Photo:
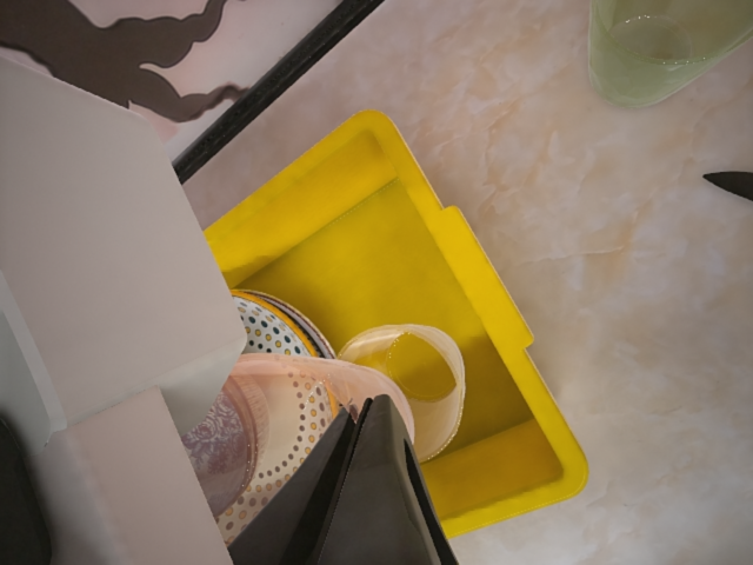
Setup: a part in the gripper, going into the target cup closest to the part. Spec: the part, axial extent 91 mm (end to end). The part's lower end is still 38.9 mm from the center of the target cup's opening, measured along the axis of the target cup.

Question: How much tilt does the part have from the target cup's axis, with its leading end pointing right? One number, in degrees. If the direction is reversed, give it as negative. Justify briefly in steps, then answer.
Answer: Leading end at (356, 425)
50 mm back along its center line: (312, 453)
If it were straight, that would be at (310, 469)
The difference has a component of 2.5 px right
At about 2.24 px/mm, that's 2.5 / 2.24 = 1.1 mm
Its tail end leans asin(1.1 / 50) = 1° that way, so its leading end points left
=> -1
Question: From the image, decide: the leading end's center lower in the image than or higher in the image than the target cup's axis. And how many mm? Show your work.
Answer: Leading end at (356, 425), target cup at (391, 395)
Gap along the axis ≈ 38.9 mm
Pushed straight in, it lands at (380, 403)
Its miss has a component of 8.5 px down in the image
Scale that way ≈ 1.64 px/mm
Offset = 8.5 / 1.64 = 5.2 mm
=> lower, 5.2 mm
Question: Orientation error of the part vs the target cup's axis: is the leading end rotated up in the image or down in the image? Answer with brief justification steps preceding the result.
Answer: Leading end at (356, 425)
50 mm back along its center line: (312, 453)
If it were straight, that would be at (310, 469)
The difference has a component of 16.4 px up in the image
At about 2.45 px/mm, that's 16.4 / 2.45 = 6.7 mm
Its tail end leans asin(6.7 / 50) = 8° that way, so its leading end points down in the image
=> down
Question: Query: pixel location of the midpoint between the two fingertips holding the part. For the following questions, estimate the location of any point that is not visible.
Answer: (367, 419)
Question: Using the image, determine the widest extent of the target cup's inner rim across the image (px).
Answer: 137 px
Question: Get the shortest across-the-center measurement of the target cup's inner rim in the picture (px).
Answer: 123 px
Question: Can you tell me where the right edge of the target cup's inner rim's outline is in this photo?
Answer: (459, 403)
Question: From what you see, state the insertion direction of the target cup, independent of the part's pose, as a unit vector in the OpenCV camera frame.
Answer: [0.33, -0.03, 0.94]
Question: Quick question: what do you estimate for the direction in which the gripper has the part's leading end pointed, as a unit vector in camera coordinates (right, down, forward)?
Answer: [0.31, 0.11, 0.95]
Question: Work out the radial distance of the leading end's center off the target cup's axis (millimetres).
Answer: 8.9 mm
